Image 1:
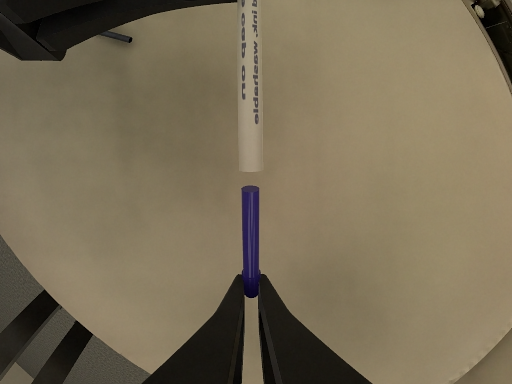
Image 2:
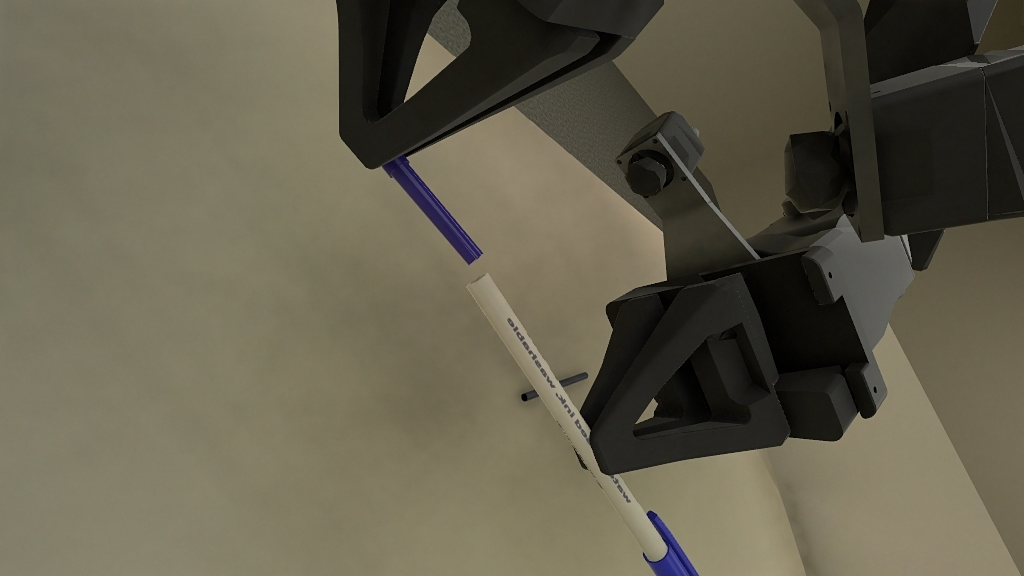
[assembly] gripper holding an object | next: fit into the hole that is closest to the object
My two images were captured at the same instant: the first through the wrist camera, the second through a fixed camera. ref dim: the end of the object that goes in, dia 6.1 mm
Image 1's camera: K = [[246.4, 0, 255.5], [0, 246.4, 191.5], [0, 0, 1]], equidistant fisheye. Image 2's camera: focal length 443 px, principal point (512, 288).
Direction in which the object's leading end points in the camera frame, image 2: [0.65, 0.76, 0.05]
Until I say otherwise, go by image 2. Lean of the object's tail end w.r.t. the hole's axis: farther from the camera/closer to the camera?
Farther
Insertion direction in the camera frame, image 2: [0.54, 0.83, 0.16]
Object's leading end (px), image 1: (250, 188)
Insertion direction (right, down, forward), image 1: [-0.01, -0.97, -0.25]
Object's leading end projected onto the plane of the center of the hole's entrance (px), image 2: (486, 274)
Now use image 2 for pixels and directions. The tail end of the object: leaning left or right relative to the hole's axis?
Left
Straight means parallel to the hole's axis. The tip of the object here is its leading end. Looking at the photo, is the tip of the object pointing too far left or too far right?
It's pointing too far right.
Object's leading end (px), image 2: (476, 259)
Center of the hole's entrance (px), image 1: (251, 169)
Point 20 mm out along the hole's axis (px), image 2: (441, 226)
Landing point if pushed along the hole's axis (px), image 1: (250, 171)
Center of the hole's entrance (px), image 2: (476, 279)
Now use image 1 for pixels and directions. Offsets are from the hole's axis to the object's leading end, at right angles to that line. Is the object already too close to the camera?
Yes
